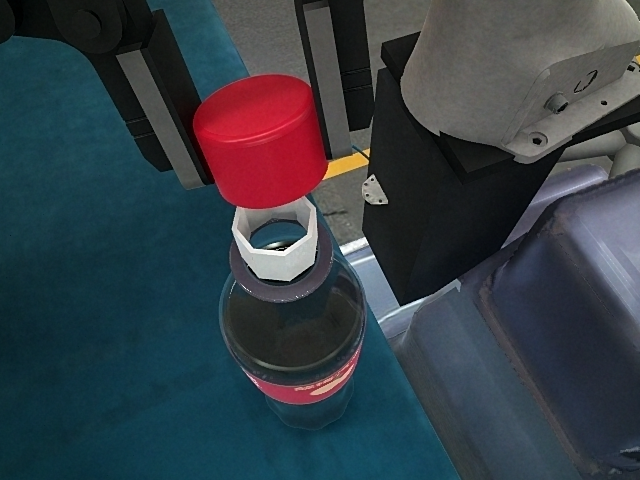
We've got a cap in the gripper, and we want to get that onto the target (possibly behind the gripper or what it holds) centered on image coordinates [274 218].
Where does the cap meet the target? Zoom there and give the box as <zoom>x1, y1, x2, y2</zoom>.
<zoom>140, 90, 360, 310</zoom>
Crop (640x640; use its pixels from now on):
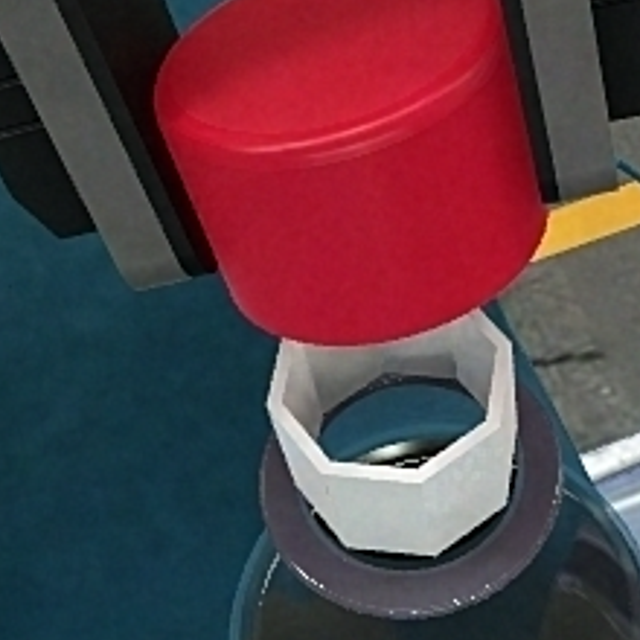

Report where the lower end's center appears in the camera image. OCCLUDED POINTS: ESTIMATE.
(386, 233)

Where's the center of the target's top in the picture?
(390, 374)

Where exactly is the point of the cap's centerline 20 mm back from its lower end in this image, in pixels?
(325, 41)

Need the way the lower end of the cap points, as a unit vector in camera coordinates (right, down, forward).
[0.18, 0.69, 0.70]

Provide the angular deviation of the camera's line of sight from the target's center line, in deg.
31°

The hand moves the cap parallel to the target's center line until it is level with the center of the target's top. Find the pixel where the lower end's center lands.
(403, 325)

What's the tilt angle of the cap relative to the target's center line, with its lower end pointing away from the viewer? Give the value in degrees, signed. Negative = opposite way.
-18

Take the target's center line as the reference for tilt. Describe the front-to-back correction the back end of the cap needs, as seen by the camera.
Leaning toward the camera

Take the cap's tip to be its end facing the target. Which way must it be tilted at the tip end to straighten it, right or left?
left

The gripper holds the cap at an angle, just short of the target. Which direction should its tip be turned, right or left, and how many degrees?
Left, 6 degrees

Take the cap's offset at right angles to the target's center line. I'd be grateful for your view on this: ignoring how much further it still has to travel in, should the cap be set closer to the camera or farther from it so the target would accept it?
closer

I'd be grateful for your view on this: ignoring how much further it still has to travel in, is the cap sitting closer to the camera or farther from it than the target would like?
farther
